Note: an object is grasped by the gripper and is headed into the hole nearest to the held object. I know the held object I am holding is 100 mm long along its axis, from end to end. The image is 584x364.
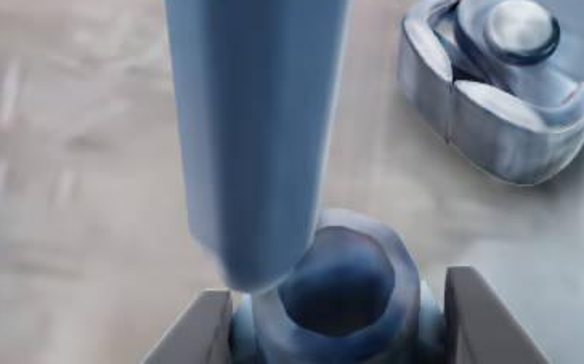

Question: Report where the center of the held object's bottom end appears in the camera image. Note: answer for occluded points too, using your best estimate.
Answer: (252, 256)
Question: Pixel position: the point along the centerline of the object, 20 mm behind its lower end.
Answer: (255, 151)
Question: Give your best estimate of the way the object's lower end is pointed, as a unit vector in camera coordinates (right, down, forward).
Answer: [-0.10, 0.58, 0.81]
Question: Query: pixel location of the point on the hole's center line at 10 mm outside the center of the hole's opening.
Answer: (335, 225)
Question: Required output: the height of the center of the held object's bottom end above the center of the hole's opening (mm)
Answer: 3.6
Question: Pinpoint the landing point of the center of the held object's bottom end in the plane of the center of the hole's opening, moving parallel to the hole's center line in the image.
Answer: (255, 275)
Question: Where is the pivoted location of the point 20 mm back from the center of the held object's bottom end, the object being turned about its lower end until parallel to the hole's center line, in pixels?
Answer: (234, 128)
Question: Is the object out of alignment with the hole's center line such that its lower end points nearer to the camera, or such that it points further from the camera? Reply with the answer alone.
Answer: further
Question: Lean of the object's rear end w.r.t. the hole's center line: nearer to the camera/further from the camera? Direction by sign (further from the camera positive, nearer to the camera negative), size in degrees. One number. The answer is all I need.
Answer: -6
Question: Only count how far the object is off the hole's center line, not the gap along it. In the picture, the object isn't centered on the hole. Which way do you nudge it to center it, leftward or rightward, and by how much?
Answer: Rightward, 7.0 mm
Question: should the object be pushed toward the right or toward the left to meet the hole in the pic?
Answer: toward the right
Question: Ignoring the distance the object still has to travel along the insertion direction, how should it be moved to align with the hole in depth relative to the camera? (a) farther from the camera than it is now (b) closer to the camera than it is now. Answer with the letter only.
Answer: b
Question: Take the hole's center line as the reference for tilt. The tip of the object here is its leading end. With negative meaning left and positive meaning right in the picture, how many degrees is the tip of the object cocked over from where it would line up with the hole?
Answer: -4°
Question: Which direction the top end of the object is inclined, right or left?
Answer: It is inclined to the right.
